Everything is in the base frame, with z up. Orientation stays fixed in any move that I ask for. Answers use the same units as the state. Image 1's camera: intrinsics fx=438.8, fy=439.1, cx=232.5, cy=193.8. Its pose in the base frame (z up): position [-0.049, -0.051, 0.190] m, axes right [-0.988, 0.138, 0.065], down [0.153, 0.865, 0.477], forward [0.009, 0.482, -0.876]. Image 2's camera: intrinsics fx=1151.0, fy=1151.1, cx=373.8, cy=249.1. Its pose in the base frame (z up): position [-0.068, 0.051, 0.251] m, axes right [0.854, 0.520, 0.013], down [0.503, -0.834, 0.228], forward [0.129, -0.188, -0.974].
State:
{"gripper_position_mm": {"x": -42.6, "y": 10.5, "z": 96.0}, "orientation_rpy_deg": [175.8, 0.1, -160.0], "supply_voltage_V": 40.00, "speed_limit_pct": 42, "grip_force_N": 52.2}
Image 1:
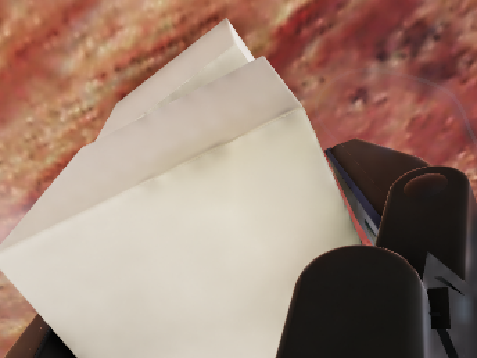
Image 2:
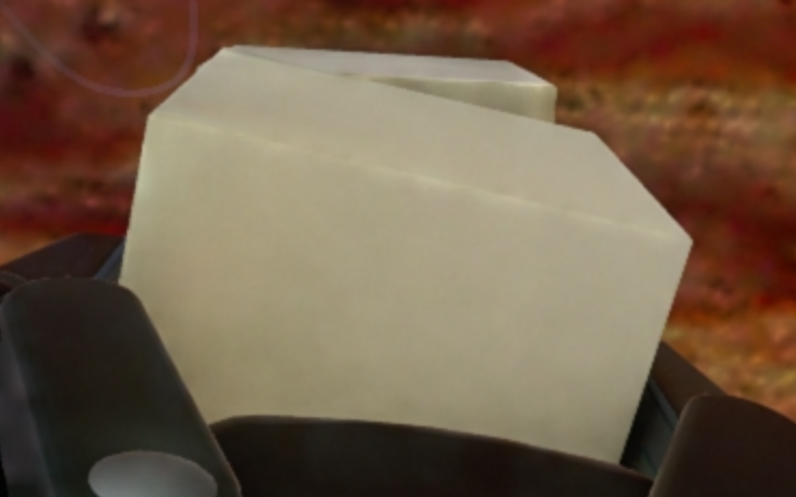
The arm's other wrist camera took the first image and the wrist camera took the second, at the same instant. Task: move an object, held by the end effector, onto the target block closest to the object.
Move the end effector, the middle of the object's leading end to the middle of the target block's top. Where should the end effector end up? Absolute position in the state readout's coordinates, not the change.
{"x": -42.8, "y": 10.6, "z": 87.6}
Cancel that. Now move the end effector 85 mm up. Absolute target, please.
{"x": -42.6, "y": 10.5, "z": 181.0}
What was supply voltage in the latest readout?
40.00 V
